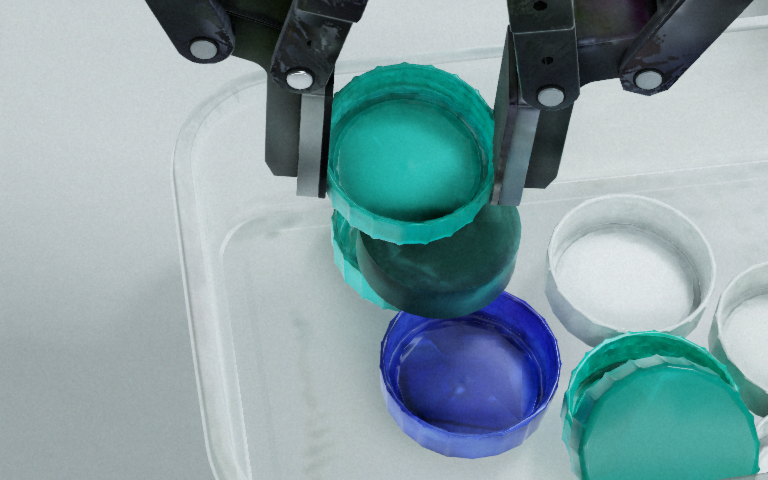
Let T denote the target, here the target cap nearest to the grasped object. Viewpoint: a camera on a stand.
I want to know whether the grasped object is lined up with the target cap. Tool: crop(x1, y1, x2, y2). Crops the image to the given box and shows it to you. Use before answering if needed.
crop(240, 40, 620, 420)
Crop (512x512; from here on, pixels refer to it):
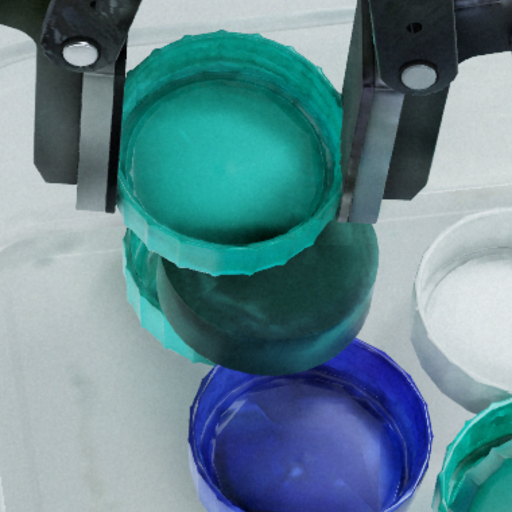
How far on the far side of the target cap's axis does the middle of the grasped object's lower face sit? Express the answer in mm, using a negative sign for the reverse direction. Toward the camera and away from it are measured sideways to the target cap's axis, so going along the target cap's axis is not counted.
4.9
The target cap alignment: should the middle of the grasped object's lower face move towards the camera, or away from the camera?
towards
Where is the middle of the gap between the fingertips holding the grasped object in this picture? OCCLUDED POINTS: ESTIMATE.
(224, 175)
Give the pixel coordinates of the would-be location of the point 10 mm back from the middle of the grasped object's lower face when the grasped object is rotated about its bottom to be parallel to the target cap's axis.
(228, 134)
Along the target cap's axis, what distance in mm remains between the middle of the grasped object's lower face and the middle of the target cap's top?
13.3 mm
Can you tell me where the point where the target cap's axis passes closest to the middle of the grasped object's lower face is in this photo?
(276, 201)
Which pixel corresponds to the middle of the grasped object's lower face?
(224, 171)
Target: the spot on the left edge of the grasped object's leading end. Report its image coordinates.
(105, 154)
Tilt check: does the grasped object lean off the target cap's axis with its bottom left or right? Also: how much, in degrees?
left, 2°
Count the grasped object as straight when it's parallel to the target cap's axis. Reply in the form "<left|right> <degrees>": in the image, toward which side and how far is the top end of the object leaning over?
right 2
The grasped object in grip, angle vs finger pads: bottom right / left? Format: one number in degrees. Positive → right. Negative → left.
0
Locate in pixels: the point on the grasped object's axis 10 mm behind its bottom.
(228, 143)
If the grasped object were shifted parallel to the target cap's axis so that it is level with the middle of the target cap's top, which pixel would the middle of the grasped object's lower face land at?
(219, 217)
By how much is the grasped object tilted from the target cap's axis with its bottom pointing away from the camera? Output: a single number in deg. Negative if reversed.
10
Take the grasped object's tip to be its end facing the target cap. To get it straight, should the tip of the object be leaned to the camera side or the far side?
Lean it 10° to the camera side.
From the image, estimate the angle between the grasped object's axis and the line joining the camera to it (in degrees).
27°
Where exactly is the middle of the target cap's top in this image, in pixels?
(269, 247)
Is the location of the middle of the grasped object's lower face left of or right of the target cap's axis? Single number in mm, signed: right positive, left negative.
-9.2
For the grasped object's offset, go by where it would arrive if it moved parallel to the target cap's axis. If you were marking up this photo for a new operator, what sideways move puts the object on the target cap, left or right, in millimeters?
Right, 9.2 mm
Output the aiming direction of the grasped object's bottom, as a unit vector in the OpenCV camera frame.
[-0.06, 0.41, 0.91]
